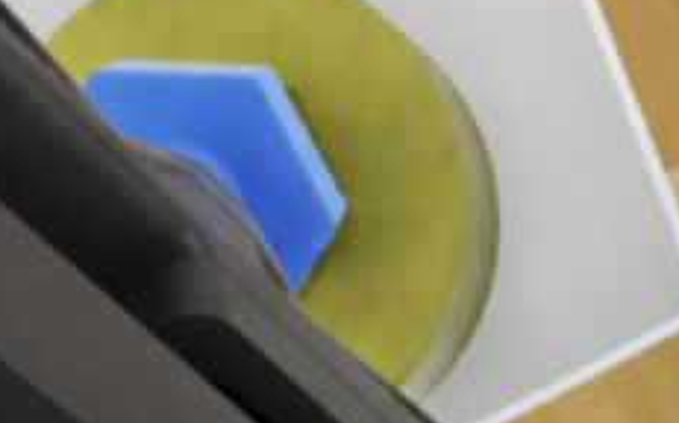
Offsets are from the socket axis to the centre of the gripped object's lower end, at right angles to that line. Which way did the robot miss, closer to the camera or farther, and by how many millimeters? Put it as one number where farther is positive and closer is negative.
-5.9 mm

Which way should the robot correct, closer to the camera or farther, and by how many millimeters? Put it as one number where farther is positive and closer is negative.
+5.9 mm

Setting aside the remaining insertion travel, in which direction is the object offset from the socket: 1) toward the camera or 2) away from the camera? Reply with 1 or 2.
1

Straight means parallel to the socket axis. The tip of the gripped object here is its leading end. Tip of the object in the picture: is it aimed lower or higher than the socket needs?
higher

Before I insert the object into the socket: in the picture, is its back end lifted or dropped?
Dropped

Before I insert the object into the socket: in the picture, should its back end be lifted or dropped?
Lifted

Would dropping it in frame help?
Yes

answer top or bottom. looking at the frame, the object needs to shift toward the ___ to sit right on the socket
bottom

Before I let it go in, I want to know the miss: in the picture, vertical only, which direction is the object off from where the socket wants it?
Up

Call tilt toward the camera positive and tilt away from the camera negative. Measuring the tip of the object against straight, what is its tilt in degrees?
-12.8°

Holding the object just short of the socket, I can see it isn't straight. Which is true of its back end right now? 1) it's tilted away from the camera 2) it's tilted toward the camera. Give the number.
2
